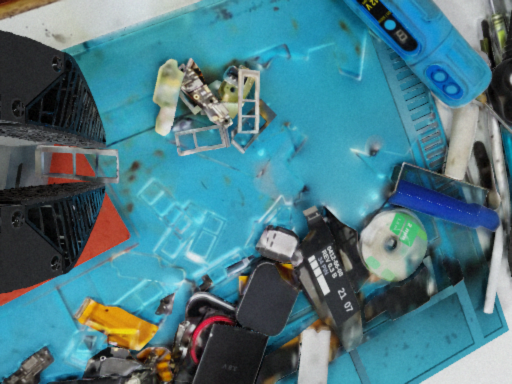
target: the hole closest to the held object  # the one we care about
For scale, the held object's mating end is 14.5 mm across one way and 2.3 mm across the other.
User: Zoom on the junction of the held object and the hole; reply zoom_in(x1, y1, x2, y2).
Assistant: zoom_in(0, 90, 160, 250)
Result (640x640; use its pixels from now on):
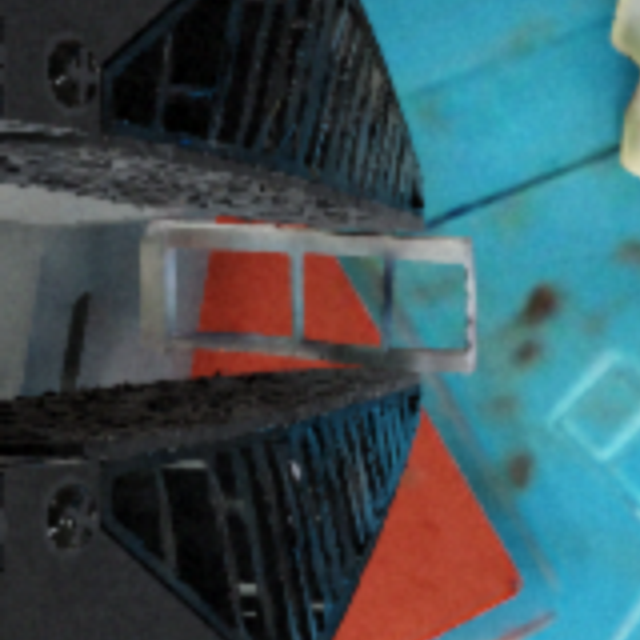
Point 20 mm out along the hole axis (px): (267, 410)
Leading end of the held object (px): (143, 284)
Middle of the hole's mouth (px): (69, 378)
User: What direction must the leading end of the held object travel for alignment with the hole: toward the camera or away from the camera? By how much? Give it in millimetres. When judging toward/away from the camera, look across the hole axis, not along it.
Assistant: 1 mm away
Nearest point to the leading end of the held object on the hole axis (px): (126, 387)
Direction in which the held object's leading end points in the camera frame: [-1.00, -0.07, 0.07]
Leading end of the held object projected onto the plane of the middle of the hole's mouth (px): (87, 274)
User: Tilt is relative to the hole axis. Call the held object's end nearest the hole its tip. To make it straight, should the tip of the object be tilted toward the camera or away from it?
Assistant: The tip should be tilted 18° toward the camera.
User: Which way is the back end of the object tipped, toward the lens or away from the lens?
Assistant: Toward the lens
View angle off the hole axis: 77°
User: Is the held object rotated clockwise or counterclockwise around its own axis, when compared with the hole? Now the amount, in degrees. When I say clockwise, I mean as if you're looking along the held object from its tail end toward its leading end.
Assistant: 2° counterclockwise
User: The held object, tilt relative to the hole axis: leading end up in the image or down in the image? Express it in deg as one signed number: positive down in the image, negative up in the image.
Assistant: 5
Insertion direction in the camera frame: [-0.95, -0.17, -0.25]
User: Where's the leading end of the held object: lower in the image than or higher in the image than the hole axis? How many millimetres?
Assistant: 11 mm higher
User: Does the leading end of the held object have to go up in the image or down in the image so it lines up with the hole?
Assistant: Down
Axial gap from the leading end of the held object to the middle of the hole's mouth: 6 mm
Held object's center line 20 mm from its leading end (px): (324, 296)
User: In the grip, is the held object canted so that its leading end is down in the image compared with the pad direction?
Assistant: No
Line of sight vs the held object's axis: 61°
